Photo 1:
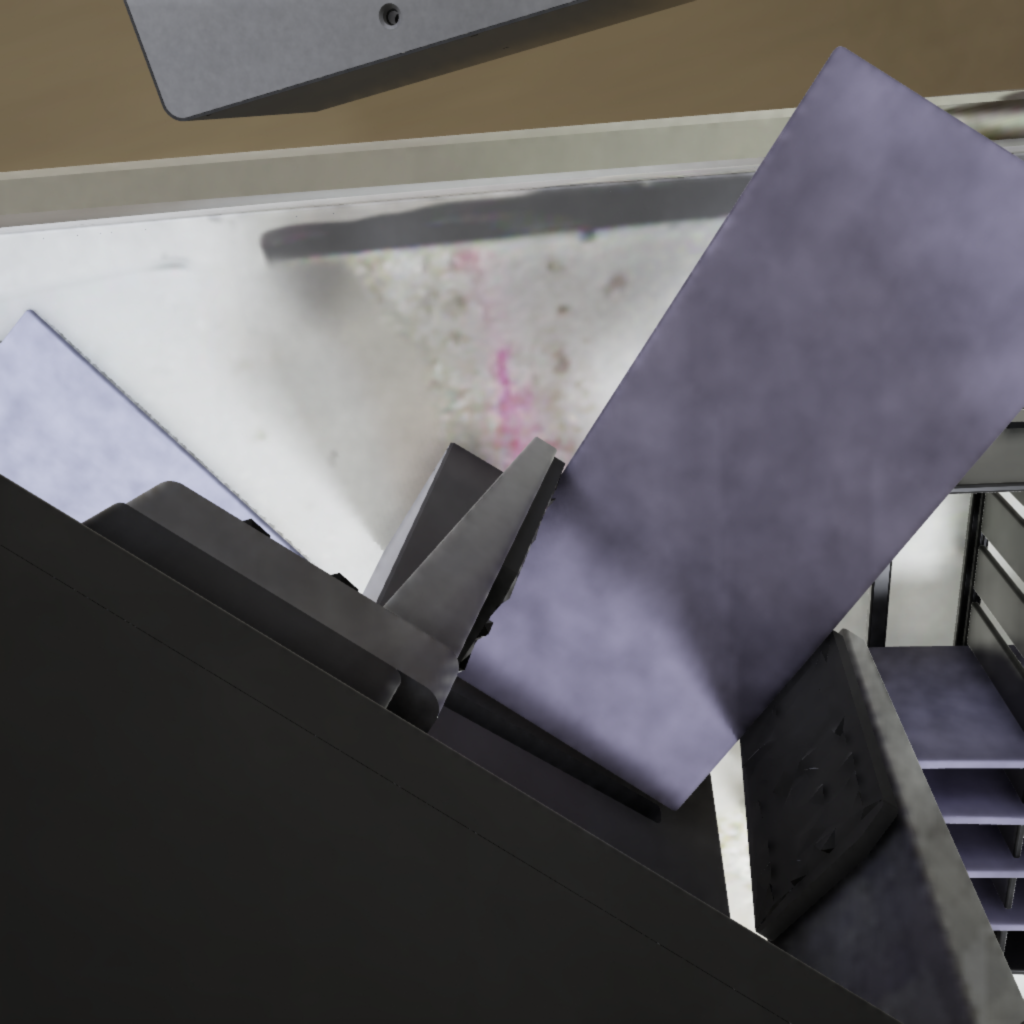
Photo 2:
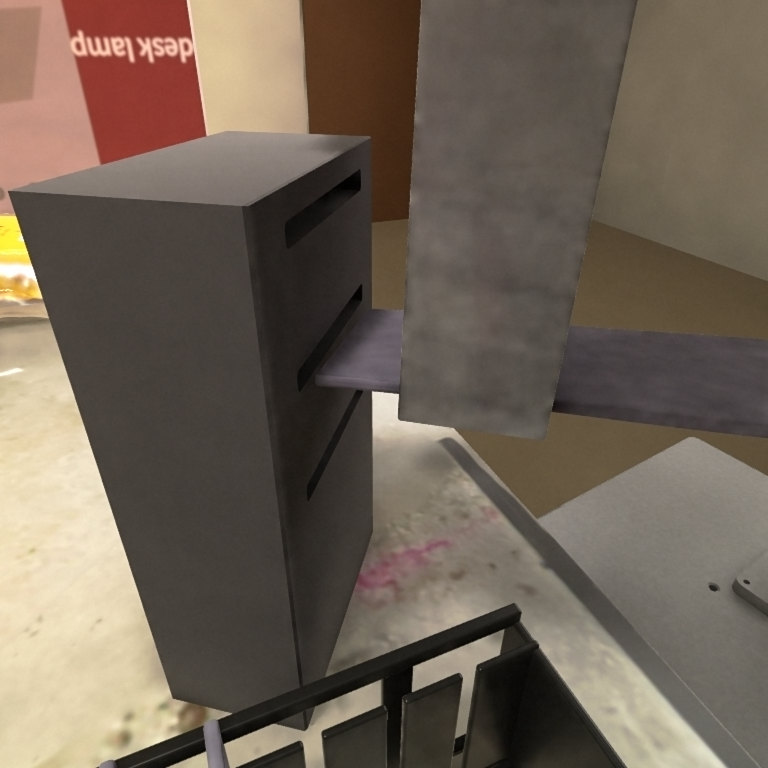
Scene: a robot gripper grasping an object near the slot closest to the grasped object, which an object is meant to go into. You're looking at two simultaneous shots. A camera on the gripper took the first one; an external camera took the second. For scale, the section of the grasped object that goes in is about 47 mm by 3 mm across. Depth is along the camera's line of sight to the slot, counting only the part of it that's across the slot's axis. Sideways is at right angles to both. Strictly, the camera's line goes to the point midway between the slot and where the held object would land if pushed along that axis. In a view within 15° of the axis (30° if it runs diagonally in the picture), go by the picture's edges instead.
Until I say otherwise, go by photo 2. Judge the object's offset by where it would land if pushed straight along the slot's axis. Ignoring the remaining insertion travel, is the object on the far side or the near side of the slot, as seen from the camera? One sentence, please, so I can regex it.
It is on the near side.

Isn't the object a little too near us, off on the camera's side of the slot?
Yes

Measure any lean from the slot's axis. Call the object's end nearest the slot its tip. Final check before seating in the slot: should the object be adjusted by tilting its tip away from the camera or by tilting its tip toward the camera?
It should be adjusted by tilting its tip 2° away from the camera.

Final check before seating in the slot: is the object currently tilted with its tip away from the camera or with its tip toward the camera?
It is tilted with its tip 2° toward the camera.

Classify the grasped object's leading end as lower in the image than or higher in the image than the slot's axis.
Lower

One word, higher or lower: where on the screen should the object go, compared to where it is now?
higher

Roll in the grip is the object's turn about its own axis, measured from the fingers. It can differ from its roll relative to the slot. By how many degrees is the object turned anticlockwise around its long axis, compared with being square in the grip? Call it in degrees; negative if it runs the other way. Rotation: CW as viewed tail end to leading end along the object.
-1

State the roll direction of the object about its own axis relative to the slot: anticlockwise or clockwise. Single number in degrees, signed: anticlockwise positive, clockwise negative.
-7
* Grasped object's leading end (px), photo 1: [558, 736]
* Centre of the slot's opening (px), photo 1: [540, 748]
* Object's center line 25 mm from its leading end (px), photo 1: [638, 629]
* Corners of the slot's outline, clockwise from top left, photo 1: [417, 671], [660, 805], [661, 826], [411, 688]
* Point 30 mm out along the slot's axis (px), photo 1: [641, 622]
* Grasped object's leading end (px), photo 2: [345, 340]
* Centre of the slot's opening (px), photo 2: [335, 330]
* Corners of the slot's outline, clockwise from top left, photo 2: [362, 282], [362, 299], [298, 394], [296, 372]
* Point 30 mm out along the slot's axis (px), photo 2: [467, 344]
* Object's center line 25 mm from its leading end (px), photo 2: [456, 351]
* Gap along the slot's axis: 2.9 mm
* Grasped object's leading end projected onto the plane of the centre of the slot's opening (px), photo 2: [333, 339]
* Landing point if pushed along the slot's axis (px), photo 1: [549, 747]

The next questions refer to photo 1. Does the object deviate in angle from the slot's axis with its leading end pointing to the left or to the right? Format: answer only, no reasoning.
Right

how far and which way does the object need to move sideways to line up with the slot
1.0 mm left

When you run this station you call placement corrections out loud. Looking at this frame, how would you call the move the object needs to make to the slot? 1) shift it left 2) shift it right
1
